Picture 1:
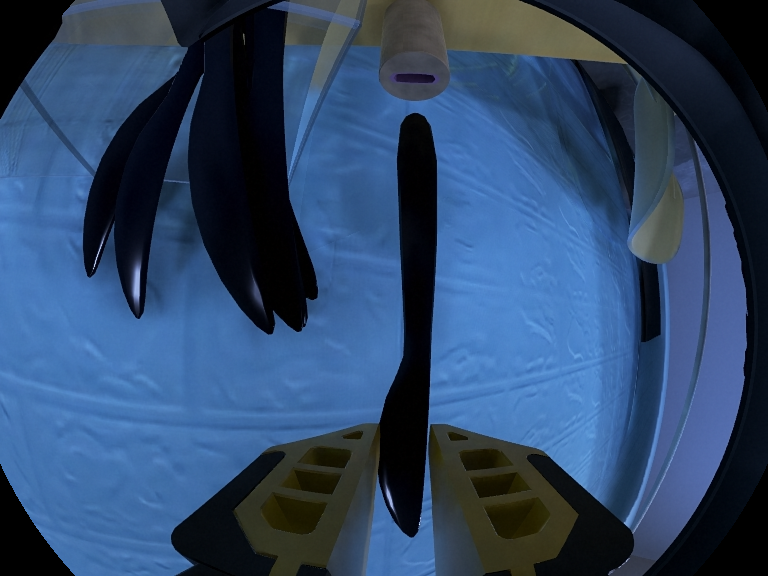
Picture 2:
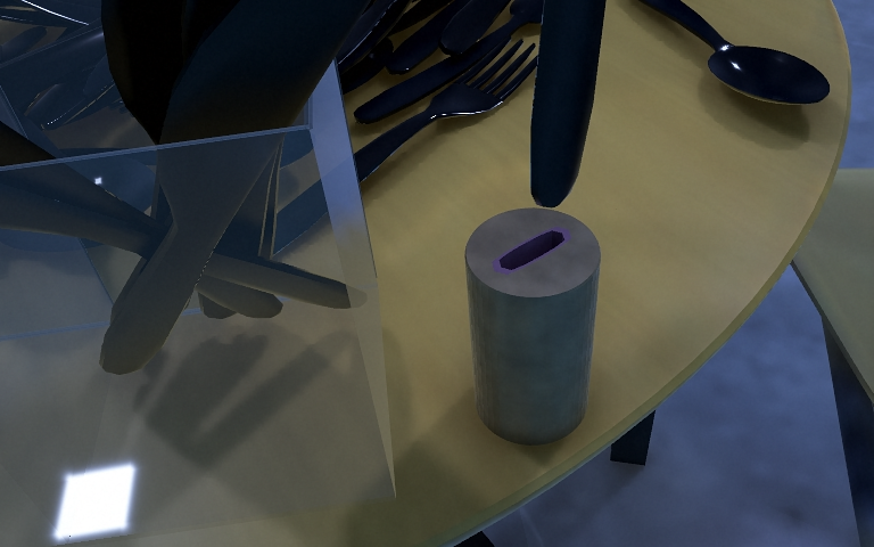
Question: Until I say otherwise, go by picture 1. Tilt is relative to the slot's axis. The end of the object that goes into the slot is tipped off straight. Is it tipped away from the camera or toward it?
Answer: toward

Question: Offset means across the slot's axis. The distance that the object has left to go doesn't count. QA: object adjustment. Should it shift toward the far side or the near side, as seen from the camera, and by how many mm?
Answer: Near side, 5.5 mm
